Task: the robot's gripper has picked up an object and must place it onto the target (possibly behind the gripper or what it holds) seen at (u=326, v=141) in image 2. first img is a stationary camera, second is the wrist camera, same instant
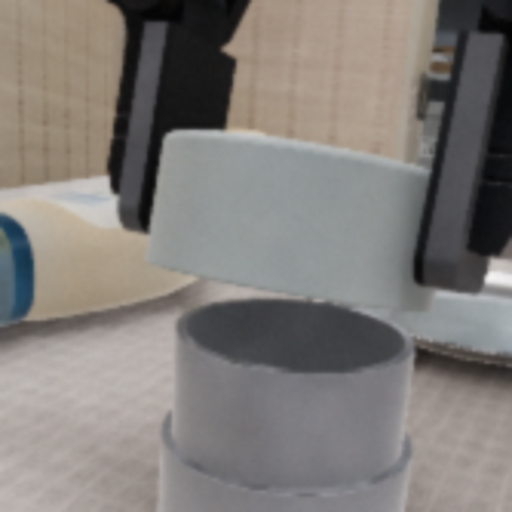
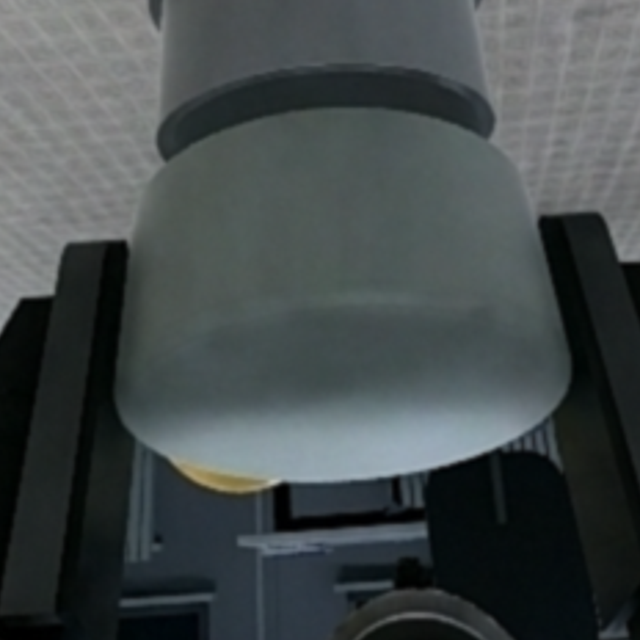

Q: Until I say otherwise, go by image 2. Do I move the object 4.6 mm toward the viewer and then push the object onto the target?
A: No. Swing the object's rear end 12.3° away from the viewer, pivoting on its leading end. Then make that move, and slide it straight on.
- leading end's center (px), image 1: [288, 285]
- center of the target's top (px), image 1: [295, 330]
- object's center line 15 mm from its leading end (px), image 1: [302, 201]
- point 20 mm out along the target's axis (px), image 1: [304, 224]
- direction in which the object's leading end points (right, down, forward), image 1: [-0.17, 0.98, 0.10]
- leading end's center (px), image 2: [332, 225]
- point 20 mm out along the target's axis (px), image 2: [337, 300]
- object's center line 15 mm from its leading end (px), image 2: [340, 342]
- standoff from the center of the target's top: 9.7 mm
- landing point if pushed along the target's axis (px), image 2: [327, 154]
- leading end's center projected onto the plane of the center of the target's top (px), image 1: [284, 336]
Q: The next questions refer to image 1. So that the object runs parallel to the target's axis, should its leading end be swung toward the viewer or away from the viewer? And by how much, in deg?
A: 11.1° away
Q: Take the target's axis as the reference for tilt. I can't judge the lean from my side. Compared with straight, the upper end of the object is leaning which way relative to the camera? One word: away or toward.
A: away
